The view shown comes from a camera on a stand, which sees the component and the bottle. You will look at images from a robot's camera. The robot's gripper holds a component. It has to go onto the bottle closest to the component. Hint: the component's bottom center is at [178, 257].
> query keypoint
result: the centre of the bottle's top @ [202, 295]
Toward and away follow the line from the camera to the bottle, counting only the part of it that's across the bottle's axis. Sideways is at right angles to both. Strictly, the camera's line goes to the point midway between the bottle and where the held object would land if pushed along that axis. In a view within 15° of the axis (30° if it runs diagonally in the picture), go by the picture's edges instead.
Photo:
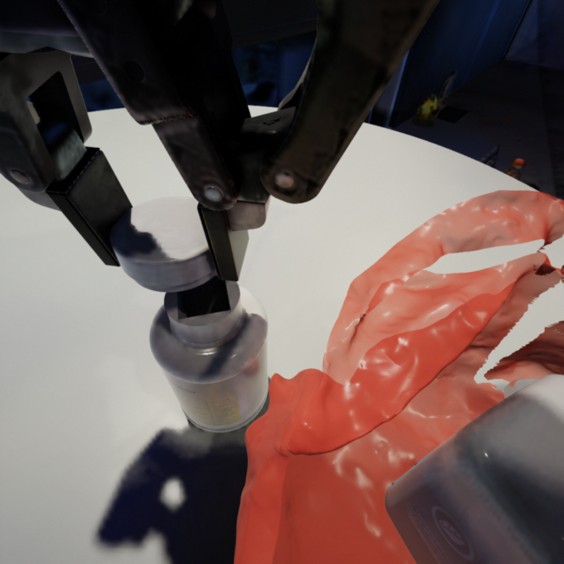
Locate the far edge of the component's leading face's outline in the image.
[171, 231]
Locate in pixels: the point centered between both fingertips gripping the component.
[180, 254]
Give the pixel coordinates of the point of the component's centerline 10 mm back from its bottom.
[172, 237]
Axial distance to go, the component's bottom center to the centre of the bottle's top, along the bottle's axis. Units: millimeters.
17.9 mm
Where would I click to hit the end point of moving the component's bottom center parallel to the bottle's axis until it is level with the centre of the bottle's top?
[187, 288]
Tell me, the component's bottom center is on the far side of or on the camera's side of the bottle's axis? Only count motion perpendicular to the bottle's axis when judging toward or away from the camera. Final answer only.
Far side
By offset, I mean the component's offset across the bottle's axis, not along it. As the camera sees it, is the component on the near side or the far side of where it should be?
the far side
